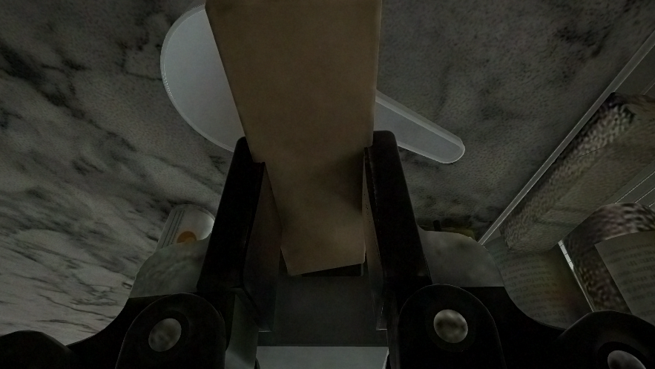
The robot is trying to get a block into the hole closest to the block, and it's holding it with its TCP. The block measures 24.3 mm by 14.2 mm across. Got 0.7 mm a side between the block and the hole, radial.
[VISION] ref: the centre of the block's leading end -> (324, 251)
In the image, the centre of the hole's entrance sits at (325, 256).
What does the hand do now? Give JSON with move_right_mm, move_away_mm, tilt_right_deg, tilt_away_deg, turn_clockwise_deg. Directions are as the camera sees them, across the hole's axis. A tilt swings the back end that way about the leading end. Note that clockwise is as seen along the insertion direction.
{"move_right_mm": 0.2, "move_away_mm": 1.6, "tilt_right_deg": -1, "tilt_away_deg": -1, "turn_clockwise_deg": 11}

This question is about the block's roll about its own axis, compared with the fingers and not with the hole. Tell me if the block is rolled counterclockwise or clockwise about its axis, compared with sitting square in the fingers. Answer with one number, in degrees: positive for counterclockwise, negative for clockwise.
8

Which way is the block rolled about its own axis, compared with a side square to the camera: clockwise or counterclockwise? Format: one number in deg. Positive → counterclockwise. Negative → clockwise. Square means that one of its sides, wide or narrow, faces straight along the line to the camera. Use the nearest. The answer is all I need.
3

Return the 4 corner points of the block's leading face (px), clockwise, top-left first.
(285, 240), (355, 228), (365, 263), (289, 277)

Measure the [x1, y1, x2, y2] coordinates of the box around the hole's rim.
[286, 236, 363, 276]

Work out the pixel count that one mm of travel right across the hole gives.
2.9

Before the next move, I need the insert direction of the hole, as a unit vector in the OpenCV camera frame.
[0.05, 0.61, 0.79]

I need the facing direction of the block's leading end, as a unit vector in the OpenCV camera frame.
[0.04, 0.62, 0.78]

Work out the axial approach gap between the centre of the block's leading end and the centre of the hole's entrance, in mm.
5.7 mm

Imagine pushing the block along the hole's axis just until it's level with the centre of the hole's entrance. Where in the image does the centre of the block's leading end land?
(325, 260)

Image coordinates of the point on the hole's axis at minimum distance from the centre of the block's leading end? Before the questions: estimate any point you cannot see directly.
(324, 247)

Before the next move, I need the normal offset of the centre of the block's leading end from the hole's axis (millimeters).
1.6 mm
